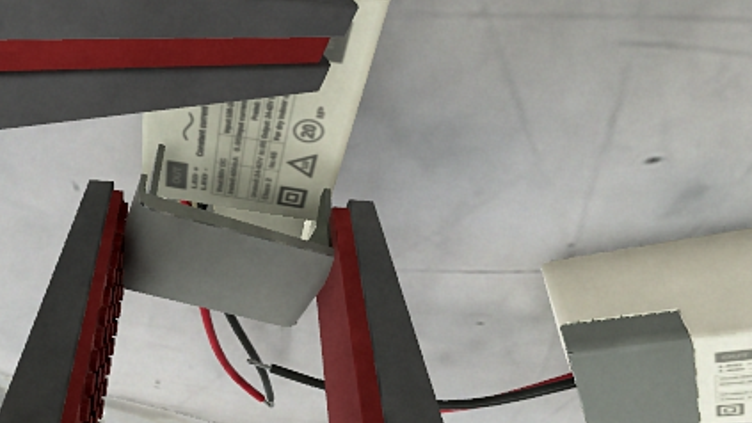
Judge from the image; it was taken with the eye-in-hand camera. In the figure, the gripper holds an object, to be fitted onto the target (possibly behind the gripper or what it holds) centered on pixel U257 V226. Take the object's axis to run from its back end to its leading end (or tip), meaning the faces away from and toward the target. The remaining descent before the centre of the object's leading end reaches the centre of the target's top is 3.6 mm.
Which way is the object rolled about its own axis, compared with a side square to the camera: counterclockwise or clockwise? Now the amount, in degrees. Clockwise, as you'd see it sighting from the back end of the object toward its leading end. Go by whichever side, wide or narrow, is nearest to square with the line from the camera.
Clockwise, 16.0 deg
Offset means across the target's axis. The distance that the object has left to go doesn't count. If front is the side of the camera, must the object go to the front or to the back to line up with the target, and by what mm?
To the back, 10 mm.
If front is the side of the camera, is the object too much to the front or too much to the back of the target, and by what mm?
Too much to the front, 10 mm.
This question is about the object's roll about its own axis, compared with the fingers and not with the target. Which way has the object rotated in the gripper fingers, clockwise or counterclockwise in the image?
Clockwise
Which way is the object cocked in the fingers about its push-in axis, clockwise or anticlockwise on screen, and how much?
clockwise, 13.4°
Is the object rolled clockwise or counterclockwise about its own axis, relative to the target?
Clockwise
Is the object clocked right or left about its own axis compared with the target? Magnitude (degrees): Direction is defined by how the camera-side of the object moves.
Right, 12.3 deg
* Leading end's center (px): [229, 202]
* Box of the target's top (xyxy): [210, 199, 308, 251]
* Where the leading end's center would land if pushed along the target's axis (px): [231, 189]
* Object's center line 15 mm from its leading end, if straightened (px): [220, 259]
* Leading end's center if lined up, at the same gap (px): [256, 238]
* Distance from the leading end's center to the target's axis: 12 mm
